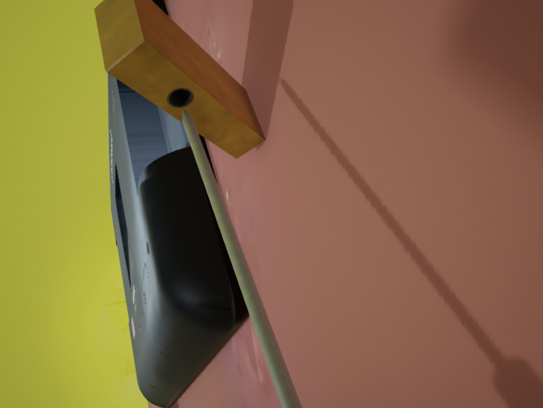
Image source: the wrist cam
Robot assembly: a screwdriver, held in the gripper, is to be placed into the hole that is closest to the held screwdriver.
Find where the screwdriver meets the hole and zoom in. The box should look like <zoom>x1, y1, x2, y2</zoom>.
<zoom>140, 70, 260, 190</zoom>
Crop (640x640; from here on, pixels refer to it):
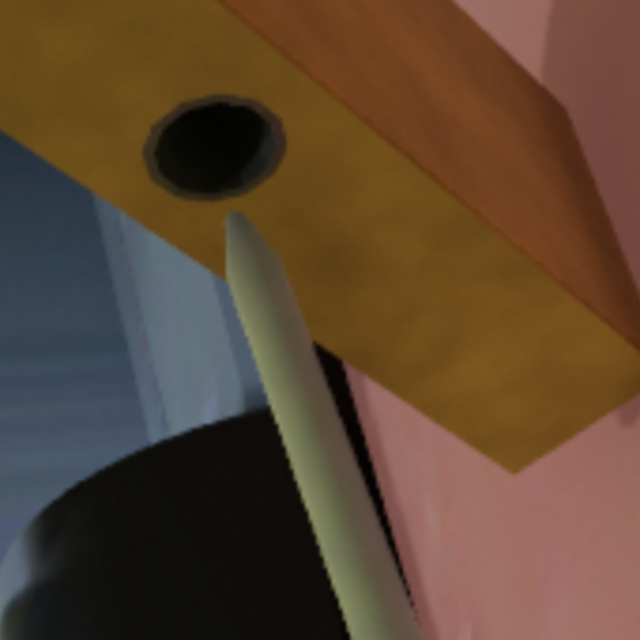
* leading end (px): (236,220)
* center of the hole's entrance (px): (215,149)
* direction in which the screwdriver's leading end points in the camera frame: [-0.33, -0.69, 0.64]
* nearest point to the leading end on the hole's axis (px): (231,204)
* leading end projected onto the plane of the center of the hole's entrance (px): (220,165)
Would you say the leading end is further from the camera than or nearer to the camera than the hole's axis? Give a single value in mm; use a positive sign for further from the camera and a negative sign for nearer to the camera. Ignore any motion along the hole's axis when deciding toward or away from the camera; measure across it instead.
1.8
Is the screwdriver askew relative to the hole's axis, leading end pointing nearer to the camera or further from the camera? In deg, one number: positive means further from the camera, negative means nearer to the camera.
13
